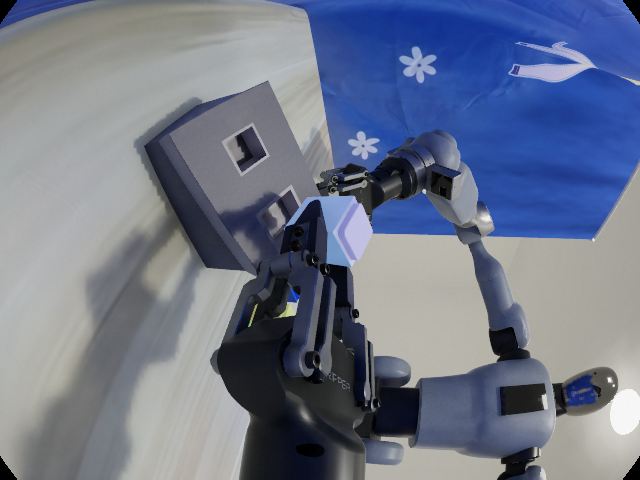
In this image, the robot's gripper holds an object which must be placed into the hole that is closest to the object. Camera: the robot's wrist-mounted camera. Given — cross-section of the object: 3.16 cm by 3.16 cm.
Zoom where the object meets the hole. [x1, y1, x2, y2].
[230, 130, 400, 300]
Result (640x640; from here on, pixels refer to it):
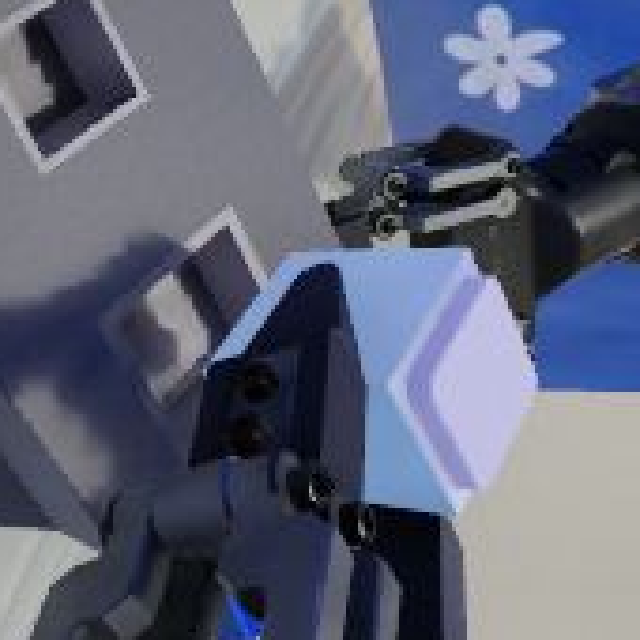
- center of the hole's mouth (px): (207, 337)
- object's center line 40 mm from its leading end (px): (473, 383)
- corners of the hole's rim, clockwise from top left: (111, 323), (227, 223), (291, 350), (189, 451)
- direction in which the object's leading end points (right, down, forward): [-0.79, -0.07, 0.61]
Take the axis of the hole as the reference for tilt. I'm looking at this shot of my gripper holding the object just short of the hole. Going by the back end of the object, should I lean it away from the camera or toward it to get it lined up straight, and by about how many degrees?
Toward the camera, 6°
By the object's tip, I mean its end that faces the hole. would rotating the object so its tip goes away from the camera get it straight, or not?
yes
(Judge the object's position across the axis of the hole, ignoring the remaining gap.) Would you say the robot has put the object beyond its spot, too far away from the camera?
Yes
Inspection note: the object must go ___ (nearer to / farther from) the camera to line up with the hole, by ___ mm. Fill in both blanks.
Nearer to, 2 mm
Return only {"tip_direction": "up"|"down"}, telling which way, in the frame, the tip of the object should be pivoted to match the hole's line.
{"tip_direction": "up"}
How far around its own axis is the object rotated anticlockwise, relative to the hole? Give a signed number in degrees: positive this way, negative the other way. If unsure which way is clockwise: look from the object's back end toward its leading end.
5
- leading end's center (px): (286, 371)
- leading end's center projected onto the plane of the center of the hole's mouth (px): (212, 355)
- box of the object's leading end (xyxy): [200, 251, 358, 490]
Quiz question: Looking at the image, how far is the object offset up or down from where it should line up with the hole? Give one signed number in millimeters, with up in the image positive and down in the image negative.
-3 mm
